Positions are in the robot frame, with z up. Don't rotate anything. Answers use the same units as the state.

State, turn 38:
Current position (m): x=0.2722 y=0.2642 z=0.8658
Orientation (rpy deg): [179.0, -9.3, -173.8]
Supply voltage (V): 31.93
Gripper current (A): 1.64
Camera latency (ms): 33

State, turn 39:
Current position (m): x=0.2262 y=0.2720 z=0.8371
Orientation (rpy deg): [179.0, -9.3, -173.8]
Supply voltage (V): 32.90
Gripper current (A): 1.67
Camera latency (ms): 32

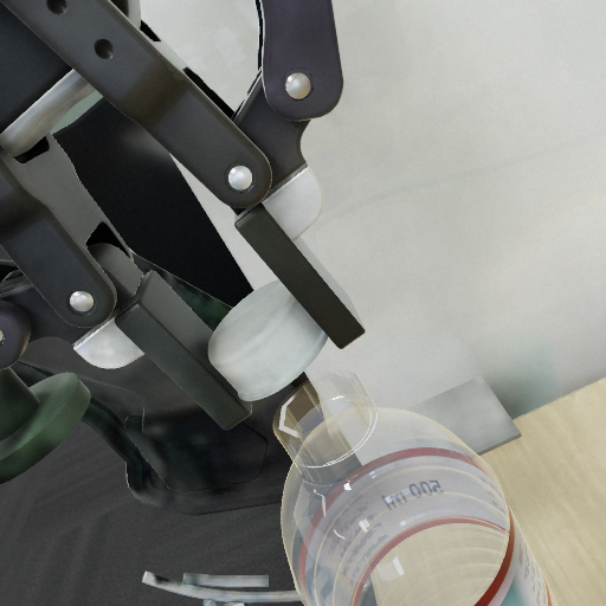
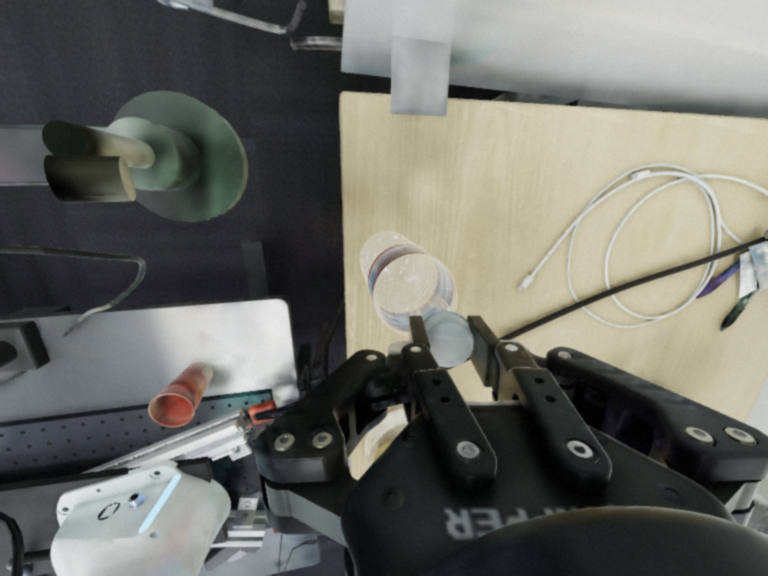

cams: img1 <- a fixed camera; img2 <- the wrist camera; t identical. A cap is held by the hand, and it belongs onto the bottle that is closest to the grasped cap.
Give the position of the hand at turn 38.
x=0.2722 y=0.2642 z=0.8658
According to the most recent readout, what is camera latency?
32 ms
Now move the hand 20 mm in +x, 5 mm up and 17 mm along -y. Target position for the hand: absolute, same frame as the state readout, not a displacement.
x=0.2462 y=0.2550 z=0.8421
